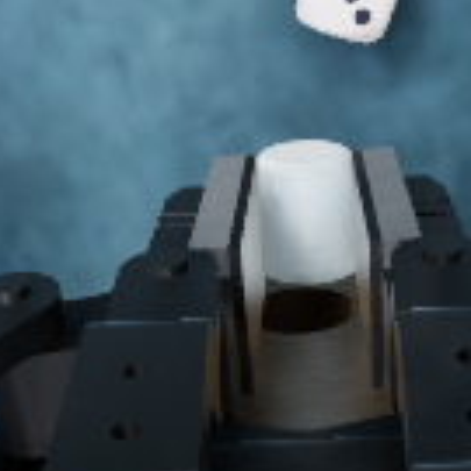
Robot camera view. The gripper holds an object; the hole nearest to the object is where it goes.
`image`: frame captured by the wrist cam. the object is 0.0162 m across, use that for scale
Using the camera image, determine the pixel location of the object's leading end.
(309, 264)
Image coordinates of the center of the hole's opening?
(300, 309)
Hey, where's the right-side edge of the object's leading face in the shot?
(360, 261)
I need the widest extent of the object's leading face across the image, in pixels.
102
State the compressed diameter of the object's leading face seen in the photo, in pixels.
39
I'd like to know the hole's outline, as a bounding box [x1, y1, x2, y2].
[245, 287, 355, 333]
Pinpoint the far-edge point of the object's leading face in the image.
(308, 245)
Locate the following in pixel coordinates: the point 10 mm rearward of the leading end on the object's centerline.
(307, 205)
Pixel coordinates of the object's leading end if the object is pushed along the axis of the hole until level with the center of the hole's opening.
(312, 314)
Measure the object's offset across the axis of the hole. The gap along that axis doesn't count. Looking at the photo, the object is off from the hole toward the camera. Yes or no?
Yes
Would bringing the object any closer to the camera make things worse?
Yes
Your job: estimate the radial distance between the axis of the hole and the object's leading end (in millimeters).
3
